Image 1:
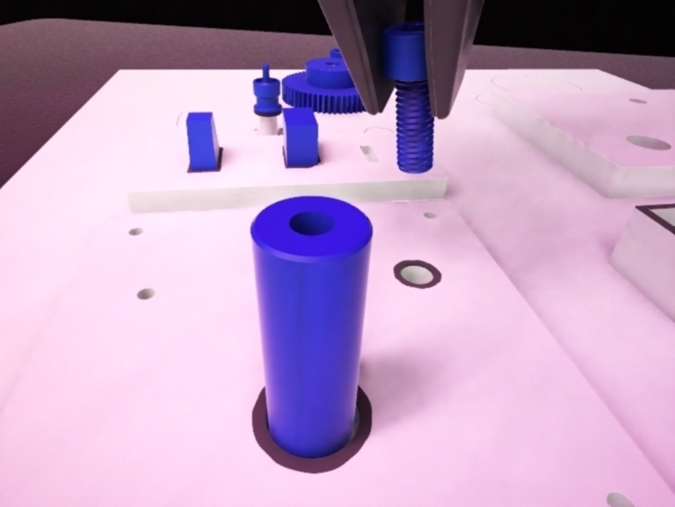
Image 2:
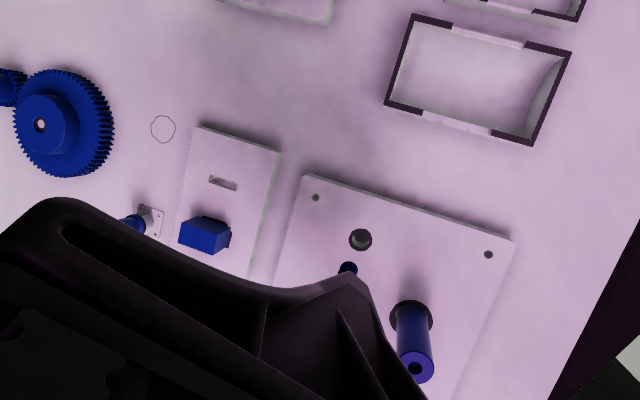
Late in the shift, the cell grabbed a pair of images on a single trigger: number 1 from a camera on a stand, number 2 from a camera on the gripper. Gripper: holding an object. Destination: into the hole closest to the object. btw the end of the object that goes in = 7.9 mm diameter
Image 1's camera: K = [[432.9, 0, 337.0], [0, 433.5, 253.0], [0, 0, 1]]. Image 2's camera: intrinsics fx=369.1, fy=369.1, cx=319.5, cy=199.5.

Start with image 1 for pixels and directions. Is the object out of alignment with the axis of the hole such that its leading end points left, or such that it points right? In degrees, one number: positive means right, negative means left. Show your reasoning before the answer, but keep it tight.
Leading end at (414, 165)
20 mm back along its center line: (415, 71)
If it were straight, that would be at (429, 70)
The difference has a component of 13.4 px left
At about 5.16 px/mm, that's 13.4 / 5.16 = 2.6 mm
Its rear end leans asin(2.6 / 20) = 7° that way, so its leading end points right
Answer: 7

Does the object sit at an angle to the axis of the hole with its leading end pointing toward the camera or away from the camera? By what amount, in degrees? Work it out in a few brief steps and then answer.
If it were straight, the object would be seen about 67° from end-on
It's seen about 64° from end-on
Its rear end leans 67 - 64 = 3° toward the camera, so its leading end points away from the camera
Answer: Away, 3 degrees
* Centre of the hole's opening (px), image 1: (417, 273)
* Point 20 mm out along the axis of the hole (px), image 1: (429, 207)
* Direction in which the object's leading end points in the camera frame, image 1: [0.10, 0.79, 0.60]
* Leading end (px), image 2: (349, 268)
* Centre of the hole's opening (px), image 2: (360, 240)
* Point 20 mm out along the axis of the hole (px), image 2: (356, 251)
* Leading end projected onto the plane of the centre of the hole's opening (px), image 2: (356, 248)
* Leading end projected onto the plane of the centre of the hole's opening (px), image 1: (398, 273)

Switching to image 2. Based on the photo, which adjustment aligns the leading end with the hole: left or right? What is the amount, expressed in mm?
Right, 0.4 mm
